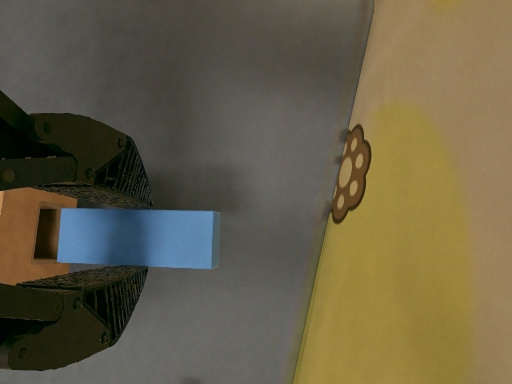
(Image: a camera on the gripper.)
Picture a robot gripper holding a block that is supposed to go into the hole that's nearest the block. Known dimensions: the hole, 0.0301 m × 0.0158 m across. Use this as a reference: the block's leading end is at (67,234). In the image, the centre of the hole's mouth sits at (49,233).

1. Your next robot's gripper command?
Tilt the block's back end 12° nearer to the camera, pivoting on its leading end. Twist it 3° clockwise, as seen from its back end. Shift the block 0.7 mm toward the top of the picture and 5.0 mm further from the camera. Then slide it straight in.
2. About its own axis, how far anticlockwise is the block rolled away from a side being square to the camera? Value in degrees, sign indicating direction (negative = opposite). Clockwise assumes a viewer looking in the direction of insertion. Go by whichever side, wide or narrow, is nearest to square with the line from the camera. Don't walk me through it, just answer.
2
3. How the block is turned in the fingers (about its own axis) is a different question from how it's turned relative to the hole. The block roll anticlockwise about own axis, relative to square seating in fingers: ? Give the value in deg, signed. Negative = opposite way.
1
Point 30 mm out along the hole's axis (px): (89,234)
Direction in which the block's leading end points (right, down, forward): [-0.99, -0.01, 0.16]
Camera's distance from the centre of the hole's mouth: 24.1 cm
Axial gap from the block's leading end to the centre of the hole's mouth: 19.6 mm
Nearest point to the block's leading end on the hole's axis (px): (75,233)
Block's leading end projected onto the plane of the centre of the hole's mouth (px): (41,234)
